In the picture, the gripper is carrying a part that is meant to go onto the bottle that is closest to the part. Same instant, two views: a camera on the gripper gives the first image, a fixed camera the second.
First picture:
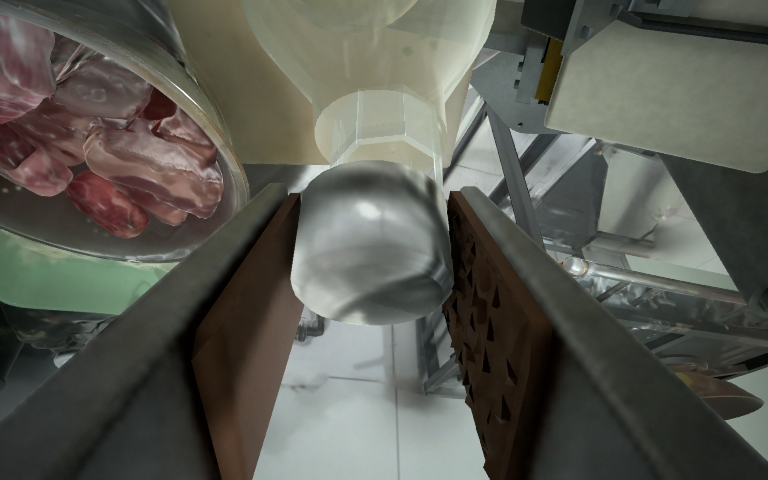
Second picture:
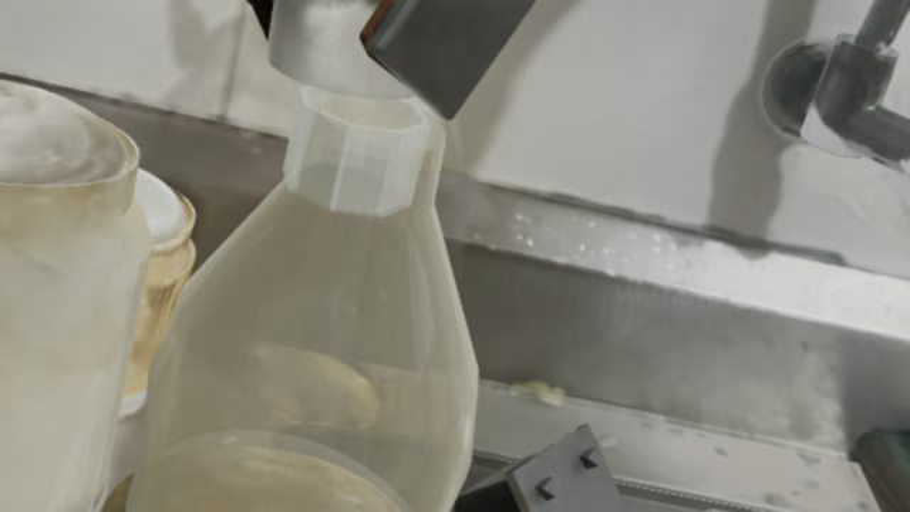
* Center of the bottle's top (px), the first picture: (388, 179)
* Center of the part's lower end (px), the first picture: (373, 210)
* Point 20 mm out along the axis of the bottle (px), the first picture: (390, 258)
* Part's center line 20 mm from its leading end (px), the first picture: (372, 298)
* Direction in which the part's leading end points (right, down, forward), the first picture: [0.00, -0.84, 0.55]
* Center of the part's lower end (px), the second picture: (350, 67)
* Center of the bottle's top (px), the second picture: (365, 106)
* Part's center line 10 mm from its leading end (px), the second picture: (359, 13)
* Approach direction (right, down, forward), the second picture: [-0.24, 0.88, 0.40]
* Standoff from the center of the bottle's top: 6 mm
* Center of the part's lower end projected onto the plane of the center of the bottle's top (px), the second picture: (342, 100)
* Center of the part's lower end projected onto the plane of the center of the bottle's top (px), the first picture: (373, 188)

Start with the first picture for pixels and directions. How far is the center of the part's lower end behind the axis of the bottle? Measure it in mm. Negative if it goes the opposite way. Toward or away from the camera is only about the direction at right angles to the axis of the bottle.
+3

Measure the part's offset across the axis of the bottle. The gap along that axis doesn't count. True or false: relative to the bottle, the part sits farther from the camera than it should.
True

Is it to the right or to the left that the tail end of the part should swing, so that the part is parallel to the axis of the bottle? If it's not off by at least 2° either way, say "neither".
neither

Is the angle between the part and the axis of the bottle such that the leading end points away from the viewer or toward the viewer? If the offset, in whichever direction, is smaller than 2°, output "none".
Toward

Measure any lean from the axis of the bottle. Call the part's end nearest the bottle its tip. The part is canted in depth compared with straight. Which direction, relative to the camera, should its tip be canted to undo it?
Away from the camera
